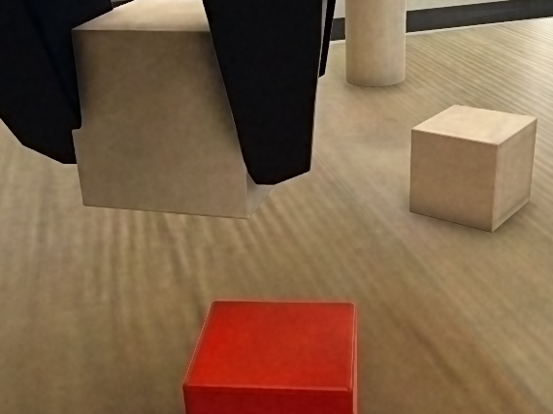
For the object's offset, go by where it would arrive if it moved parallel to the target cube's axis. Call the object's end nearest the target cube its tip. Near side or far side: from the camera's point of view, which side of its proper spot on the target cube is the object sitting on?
Far side
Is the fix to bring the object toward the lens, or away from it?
Toward the lens, 5.7 mm.
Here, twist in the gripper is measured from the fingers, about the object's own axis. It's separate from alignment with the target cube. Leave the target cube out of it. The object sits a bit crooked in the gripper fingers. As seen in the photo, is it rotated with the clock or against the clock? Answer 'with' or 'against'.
with
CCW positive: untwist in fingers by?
+6°
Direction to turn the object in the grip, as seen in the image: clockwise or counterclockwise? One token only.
counterclockwise
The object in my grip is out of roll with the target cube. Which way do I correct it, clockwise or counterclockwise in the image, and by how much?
Counterclockwise, by 10°.
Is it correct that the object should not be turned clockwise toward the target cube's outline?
Yes
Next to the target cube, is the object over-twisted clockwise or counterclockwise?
clockwise
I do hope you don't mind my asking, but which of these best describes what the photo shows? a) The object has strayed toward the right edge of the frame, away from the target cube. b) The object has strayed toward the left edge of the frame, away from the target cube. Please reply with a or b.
b
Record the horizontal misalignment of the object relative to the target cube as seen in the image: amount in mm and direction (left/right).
11.6 mm left
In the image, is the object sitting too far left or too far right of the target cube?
Left
